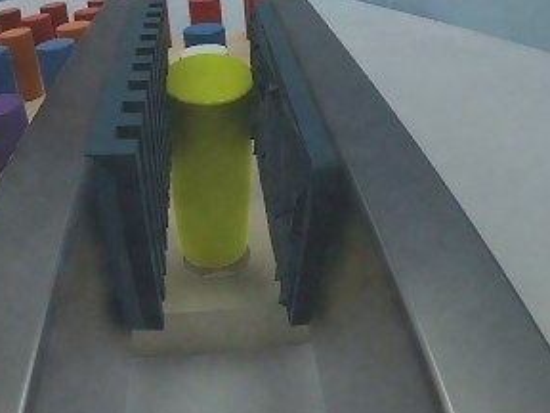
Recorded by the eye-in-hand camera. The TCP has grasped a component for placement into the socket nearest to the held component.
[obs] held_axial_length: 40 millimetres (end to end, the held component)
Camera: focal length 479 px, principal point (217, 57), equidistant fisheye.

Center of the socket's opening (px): (216, 254)
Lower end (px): (213, 240)
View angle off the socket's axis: 48°
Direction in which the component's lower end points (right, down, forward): [0.01, 0.86, 0.51]
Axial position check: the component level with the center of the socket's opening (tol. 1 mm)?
No
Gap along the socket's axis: 5.4 mm
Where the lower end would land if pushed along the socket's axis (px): (215, 259)
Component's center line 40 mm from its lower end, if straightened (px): (190, 55)
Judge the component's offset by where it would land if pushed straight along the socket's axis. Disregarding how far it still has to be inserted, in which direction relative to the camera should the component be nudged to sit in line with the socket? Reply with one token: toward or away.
away
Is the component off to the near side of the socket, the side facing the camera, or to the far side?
near
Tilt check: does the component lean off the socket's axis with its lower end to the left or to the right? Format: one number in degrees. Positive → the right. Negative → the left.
-3
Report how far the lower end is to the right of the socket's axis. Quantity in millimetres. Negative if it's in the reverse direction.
-0.4
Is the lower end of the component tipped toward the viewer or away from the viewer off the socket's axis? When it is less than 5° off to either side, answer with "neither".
Away
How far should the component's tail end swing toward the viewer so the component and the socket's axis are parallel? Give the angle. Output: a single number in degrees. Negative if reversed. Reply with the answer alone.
-12
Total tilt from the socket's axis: 13°
